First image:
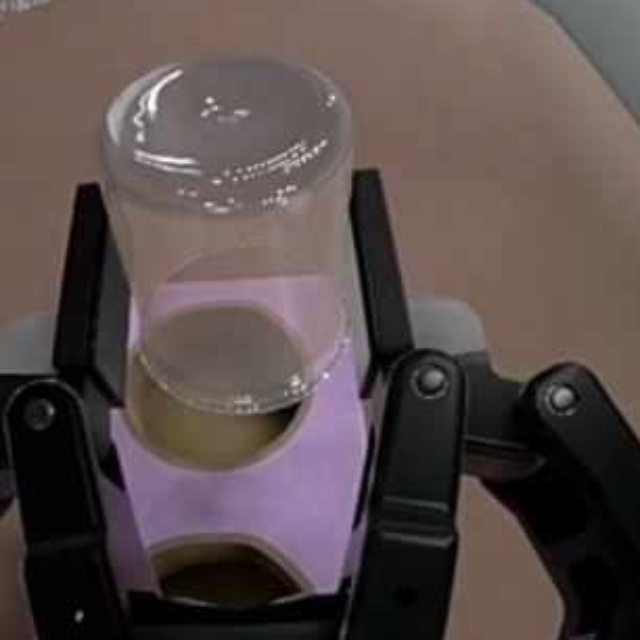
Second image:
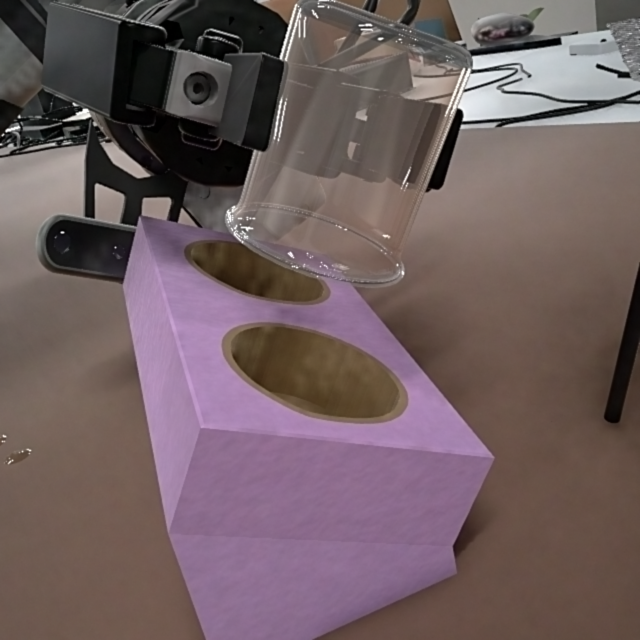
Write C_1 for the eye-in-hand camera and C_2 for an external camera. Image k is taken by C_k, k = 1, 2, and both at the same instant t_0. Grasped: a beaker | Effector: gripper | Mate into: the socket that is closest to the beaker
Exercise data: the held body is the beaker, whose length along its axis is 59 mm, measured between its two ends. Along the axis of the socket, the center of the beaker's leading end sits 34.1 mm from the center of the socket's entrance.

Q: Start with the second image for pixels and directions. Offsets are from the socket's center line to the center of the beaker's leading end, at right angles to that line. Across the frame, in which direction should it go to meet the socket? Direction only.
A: right
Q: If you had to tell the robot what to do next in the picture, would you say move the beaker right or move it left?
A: I'd say move it right.
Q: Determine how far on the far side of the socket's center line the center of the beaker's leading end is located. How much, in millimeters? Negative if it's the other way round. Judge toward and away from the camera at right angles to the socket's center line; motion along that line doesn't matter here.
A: -1.3
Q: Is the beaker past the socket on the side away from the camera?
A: No
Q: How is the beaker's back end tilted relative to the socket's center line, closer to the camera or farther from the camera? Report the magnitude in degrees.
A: Closer, 2 degrees
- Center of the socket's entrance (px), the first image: (215, 378)
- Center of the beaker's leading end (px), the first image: (244, 318)
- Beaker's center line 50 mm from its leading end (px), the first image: (224, 145)
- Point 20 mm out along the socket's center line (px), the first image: (206, 340)
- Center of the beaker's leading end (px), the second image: (314, 246)
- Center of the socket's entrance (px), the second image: (315, 369)
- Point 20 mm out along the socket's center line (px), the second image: (338, 306)
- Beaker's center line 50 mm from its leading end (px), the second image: (377, 57)
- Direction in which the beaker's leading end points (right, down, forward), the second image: [-0.31, 0.87, 0.39]
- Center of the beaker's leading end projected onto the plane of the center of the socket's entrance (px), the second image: (277, 357)
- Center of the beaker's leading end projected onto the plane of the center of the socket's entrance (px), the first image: (254, 388)
